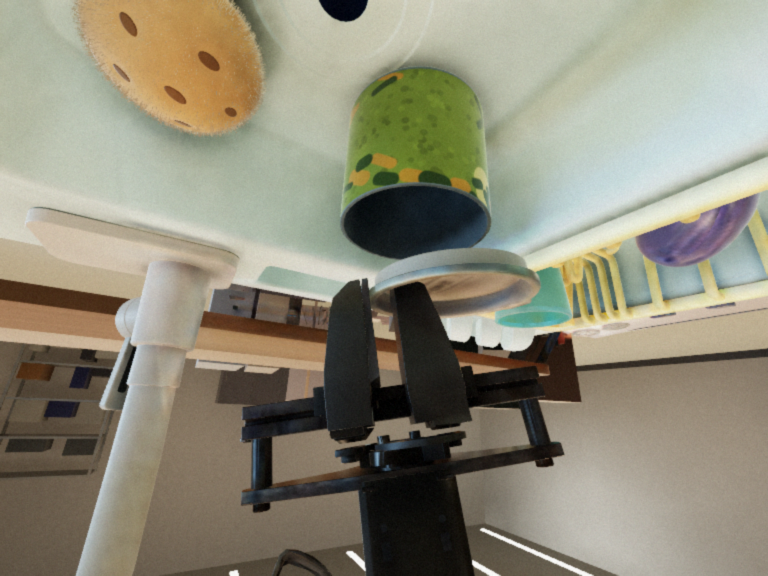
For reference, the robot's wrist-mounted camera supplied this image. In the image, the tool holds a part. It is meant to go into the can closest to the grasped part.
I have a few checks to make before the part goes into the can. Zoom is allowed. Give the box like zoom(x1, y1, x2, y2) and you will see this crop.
zoom(270, 20, 650, 400)
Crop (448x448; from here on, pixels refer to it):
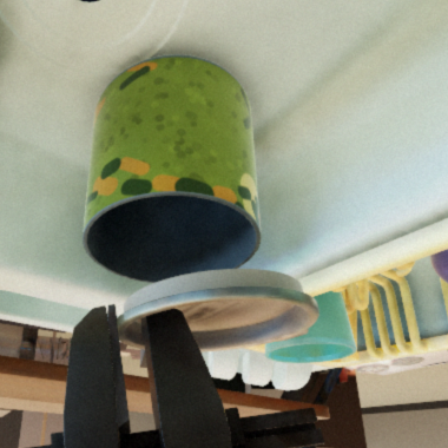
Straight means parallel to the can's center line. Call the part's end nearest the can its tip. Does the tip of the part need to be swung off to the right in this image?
Yes.
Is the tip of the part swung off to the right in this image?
No.
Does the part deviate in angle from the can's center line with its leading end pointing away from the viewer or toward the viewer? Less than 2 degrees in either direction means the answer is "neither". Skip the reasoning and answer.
toward
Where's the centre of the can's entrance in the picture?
(170, 247)
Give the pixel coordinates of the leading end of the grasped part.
(211, 304)
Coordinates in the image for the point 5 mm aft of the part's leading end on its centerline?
(212, 318)
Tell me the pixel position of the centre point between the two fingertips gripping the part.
(129, 317)
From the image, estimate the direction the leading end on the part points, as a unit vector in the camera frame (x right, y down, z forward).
[-0.05, -0.95, 0.30]
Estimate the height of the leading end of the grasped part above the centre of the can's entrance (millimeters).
23 mm
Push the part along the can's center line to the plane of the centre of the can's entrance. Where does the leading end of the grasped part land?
(209, 245)
